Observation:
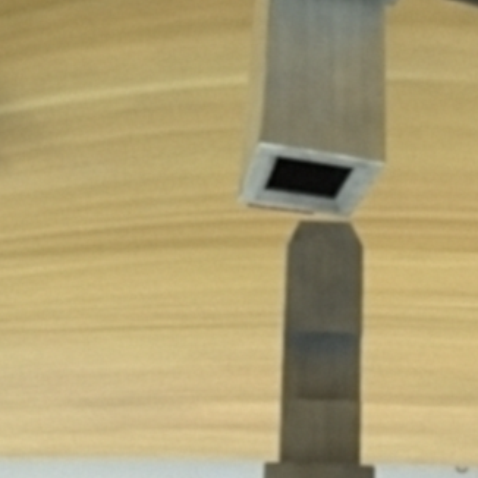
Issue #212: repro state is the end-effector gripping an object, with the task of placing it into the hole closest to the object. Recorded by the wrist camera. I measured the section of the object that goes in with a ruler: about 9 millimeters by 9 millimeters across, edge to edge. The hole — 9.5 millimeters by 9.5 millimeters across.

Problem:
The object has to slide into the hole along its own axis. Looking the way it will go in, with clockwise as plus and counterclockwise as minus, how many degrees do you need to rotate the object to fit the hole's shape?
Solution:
+13.1°
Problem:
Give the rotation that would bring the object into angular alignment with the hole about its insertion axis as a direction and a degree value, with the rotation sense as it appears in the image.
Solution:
clockwise 13.1 deg
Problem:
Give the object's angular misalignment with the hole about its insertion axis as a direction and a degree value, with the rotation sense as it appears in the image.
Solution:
anticlockwise 13.1 deg
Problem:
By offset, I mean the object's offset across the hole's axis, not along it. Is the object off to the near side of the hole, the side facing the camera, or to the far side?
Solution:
far
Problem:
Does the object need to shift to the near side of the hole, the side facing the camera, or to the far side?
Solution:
near
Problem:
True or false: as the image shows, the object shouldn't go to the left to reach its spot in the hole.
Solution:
False
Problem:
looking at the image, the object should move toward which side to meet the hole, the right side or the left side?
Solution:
the left side
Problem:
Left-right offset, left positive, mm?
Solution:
-2 mm
